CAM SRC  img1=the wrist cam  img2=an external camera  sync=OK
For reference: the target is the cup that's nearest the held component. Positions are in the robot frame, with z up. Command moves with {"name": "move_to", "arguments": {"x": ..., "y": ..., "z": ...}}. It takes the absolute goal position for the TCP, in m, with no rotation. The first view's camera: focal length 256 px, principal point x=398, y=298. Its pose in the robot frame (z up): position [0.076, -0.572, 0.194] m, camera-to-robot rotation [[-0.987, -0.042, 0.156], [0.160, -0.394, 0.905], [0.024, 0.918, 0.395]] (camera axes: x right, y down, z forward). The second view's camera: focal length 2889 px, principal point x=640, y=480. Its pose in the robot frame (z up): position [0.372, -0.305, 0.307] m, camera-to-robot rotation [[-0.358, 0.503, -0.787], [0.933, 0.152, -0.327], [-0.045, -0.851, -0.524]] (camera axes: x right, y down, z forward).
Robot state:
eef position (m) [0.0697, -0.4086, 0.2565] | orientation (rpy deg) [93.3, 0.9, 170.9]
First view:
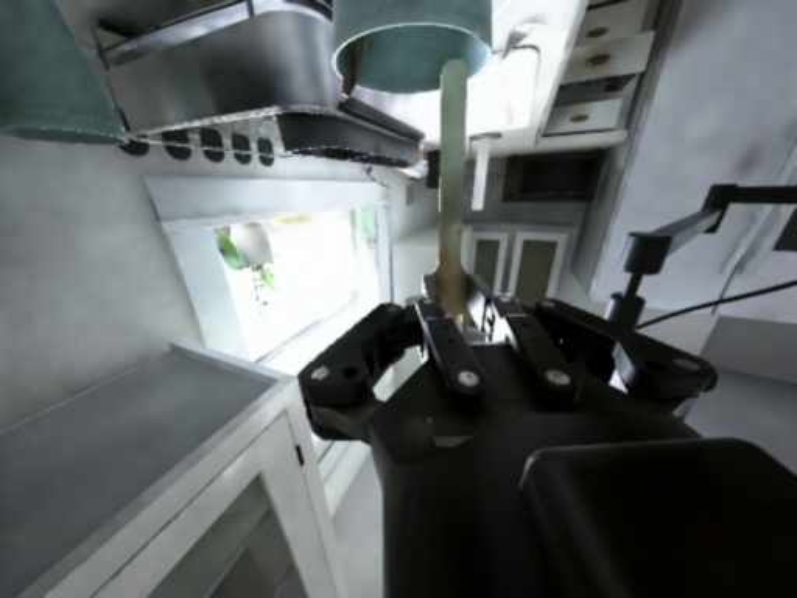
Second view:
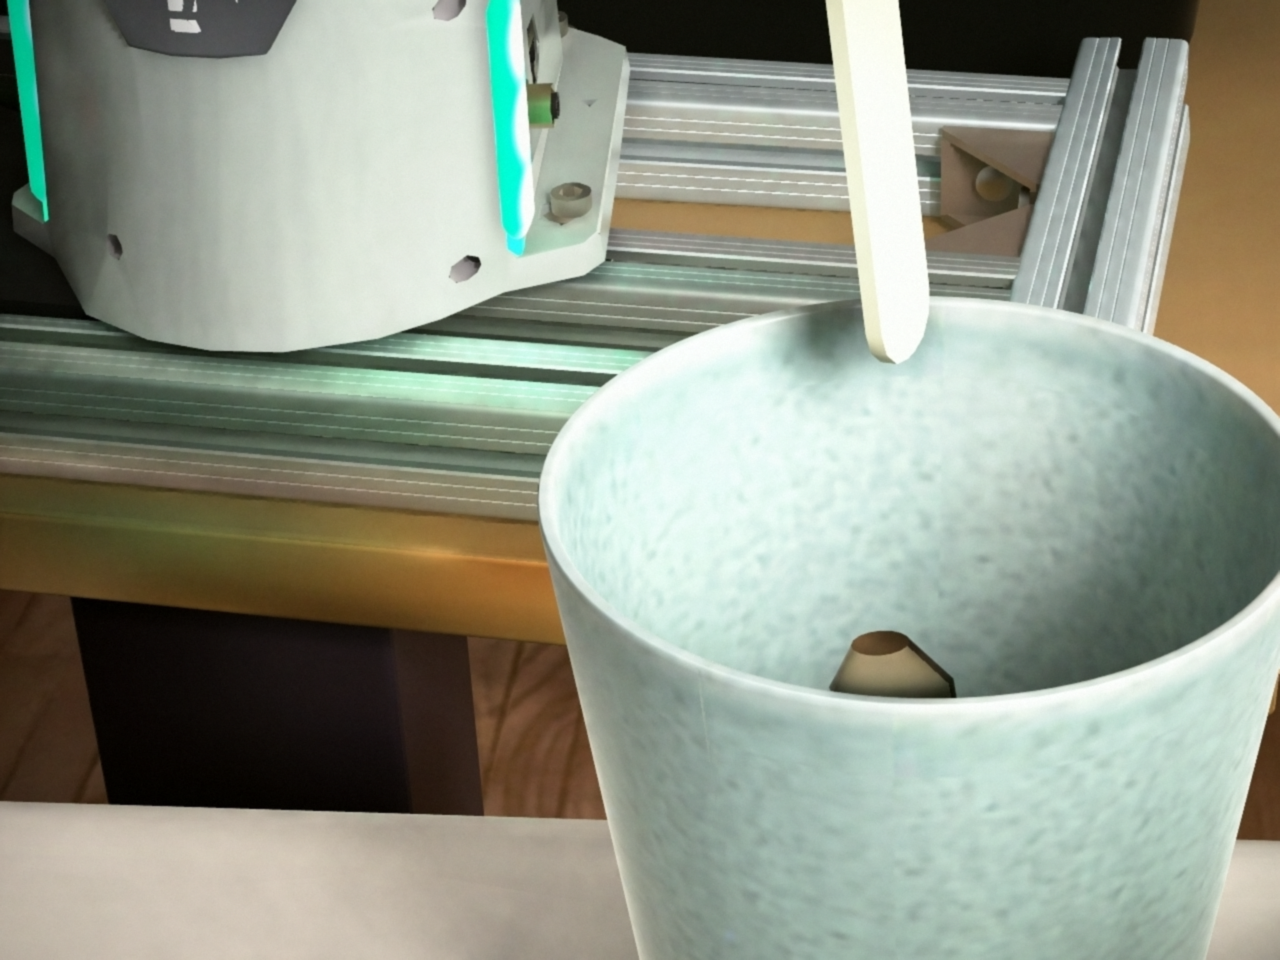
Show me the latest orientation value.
[93.3, 0.9, 170.9]
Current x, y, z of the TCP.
[0.0697, -0.4086, 0.2565]
